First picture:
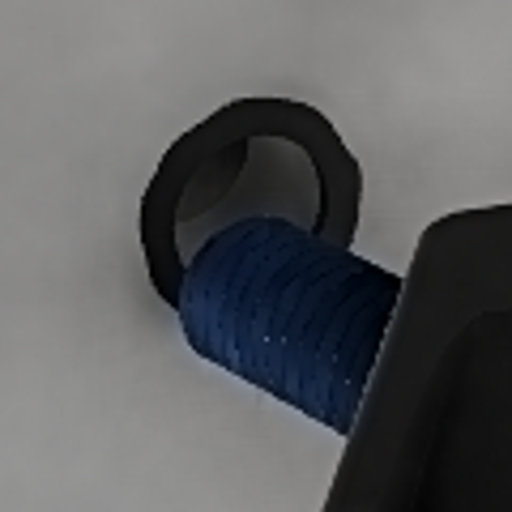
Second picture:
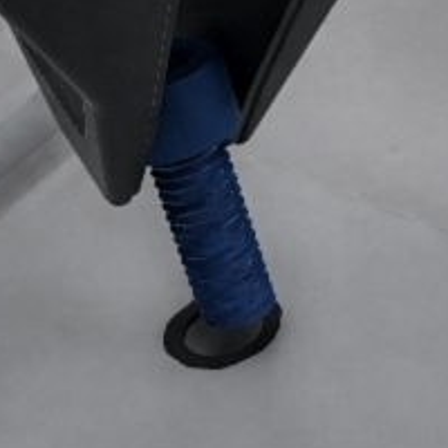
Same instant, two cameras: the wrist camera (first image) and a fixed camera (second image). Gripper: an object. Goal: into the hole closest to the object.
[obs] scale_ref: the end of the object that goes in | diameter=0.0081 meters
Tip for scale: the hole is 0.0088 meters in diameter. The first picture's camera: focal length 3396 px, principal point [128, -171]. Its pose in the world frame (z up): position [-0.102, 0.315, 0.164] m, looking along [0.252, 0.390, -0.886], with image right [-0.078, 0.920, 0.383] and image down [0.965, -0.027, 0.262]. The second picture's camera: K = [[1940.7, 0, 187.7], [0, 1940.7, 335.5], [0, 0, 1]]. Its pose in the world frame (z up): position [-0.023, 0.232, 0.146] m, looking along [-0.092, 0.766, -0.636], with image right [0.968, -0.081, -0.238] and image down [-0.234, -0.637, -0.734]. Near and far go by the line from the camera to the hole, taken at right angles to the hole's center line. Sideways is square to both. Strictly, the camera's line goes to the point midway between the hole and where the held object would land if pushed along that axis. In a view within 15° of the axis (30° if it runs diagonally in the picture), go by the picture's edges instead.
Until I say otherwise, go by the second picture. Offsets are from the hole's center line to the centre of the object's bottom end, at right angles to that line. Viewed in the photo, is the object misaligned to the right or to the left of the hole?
Right

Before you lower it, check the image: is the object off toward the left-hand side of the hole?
No

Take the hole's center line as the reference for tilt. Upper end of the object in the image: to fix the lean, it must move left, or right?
right

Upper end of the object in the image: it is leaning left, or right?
left

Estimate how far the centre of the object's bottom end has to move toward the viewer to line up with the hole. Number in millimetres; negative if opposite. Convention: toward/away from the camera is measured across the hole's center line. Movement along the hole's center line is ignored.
-2

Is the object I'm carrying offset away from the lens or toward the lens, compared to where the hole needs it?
It's offset toward the lens.

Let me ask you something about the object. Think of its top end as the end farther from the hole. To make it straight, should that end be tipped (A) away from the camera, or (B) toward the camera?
B
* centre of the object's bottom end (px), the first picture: [241, 287]
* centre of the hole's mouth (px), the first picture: [251, 215]
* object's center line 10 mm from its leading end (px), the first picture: [362, 348]
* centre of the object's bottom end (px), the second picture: [239, 309]
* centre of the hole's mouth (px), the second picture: [222, 327]
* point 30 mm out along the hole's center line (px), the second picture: [152, 98]
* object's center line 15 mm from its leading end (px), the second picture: [195, 184]
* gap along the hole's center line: 4 mm
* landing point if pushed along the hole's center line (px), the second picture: [246, 334]
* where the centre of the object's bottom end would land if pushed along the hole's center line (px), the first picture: [213, 261]

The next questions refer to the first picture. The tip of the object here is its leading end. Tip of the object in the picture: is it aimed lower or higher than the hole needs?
lower
